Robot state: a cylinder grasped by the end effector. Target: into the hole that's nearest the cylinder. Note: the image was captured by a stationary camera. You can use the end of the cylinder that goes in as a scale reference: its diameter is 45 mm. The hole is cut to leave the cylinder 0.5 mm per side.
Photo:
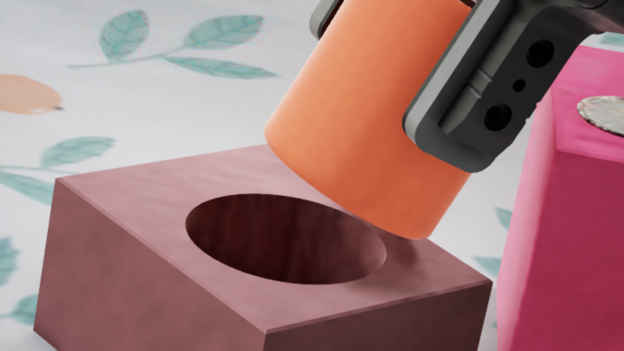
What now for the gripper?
Swing the cylinder's top 22 degrees left and 11 degrees closer to the camera, pivoting on its bottom. Move the cylinder 11 mm left and 5 mm closer to the camera. Then guide it straight in.
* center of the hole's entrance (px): (286, 237)
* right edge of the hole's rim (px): (386, 257)
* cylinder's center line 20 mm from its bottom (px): (393, 111)
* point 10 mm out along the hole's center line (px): (293, 197)
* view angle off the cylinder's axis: 78 degrees
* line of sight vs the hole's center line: 65 degrees
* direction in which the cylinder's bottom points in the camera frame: [-0.54, 0.82, 0.21]
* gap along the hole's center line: 13 mm
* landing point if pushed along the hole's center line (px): (334, 237)
